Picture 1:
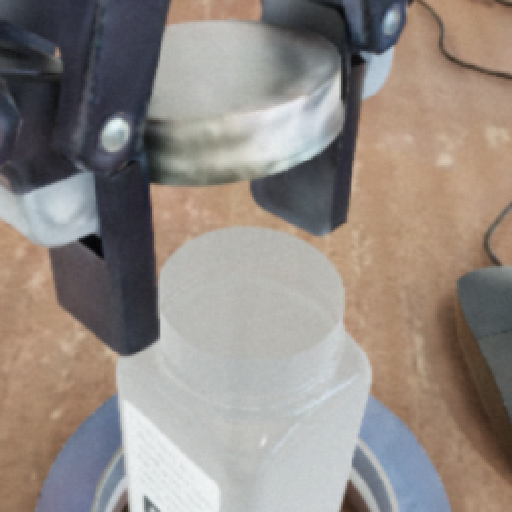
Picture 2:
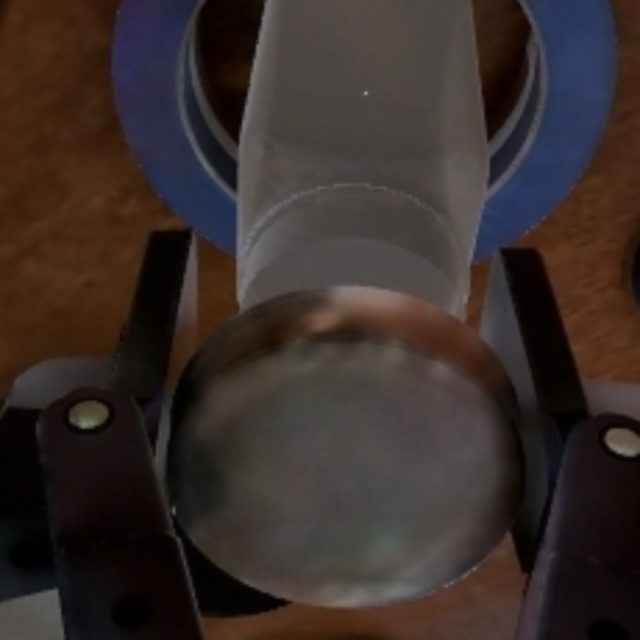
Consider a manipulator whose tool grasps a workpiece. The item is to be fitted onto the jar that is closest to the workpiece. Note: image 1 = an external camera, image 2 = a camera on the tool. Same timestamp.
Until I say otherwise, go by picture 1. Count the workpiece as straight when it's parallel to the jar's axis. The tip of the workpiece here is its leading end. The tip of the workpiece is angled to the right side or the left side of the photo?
It is angled to the right side.
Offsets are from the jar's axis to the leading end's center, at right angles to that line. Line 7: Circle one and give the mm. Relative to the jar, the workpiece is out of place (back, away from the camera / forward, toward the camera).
Back, away from the camera, 7 mm
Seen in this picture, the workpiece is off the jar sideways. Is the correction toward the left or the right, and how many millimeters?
Toward the right, 9 mm
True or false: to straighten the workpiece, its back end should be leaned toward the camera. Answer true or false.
true
